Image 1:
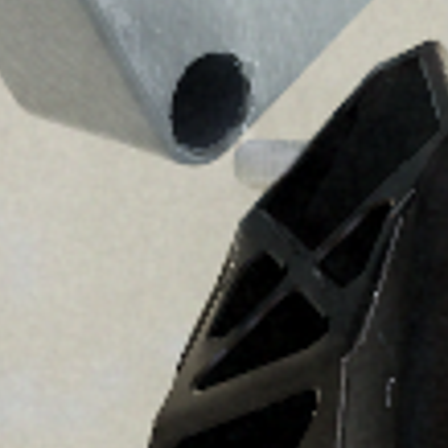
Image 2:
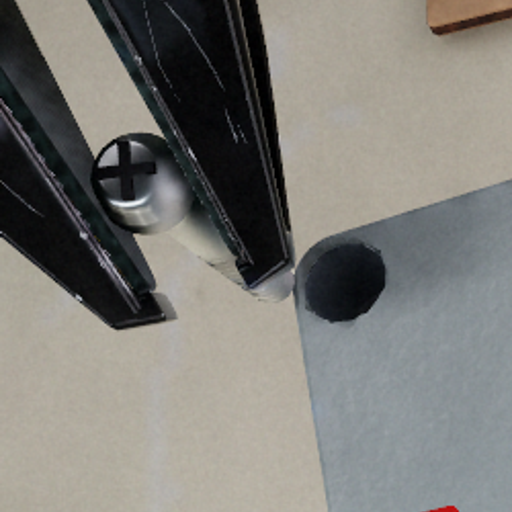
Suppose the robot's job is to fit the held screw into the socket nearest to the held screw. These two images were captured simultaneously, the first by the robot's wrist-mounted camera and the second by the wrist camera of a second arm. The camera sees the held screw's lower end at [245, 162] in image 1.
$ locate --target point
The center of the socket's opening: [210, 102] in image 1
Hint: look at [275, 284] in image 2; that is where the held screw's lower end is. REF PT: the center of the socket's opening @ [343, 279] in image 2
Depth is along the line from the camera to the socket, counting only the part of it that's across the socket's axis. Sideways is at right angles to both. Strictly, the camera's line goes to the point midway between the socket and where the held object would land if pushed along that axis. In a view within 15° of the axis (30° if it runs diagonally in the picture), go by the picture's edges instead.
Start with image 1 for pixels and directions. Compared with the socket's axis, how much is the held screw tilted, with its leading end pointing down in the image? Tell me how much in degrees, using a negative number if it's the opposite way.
+12.1
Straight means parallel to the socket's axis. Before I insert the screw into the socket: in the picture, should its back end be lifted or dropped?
Dropped
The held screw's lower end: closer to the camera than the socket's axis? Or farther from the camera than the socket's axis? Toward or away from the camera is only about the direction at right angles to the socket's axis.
Farther
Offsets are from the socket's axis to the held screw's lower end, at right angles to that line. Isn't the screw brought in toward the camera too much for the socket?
No
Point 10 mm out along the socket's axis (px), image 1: [298, 133]
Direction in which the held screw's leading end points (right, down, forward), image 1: [-0.79, -0.05, 0.62]
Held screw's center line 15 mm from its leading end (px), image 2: [190, 219]
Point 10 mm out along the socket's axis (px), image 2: [281, 221]
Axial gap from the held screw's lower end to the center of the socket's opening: 1.6 mm
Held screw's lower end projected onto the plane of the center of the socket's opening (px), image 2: [285, 292]
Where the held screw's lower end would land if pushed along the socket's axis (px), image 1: [231, 157]
